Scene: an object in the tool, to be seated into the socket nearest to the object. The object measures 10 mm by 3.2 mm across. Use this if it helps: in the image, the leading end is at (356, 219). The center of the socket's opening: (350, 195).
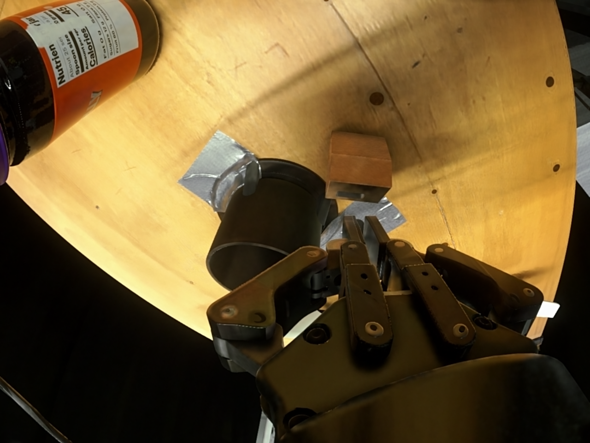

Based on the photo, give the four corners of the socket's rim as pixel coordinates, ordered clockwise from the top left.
(338, 191), (364, 194), (361, 198), (337, 196)
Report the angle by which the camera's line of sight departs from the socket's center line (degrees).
70°
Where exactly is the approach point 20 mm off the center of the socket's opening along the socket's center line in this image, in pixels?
(348, 226)
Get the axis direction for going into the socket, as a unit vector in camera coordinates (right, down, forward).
[0.10, -0.97, 0.23]
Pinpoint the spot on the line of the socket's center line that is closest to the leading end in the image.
(349, 216)
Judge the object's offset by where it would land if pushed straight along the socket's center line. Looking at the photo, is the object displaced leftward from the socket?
No
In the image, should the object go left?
Yes
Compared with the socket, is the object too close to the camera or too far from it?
Too far
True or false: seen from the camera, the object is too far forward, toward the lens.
False
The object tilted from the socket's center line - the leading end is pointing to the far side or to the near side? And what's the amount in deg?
Far side, 1°
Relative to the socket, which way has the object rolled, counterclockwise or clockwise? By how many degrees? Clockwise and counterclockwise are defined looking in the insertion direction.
Hard to tell from this view: probably between 24° clockwise and 6° counterclockwise. A closer look or another angle would help.
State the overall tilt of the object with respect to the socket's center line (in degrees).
5°
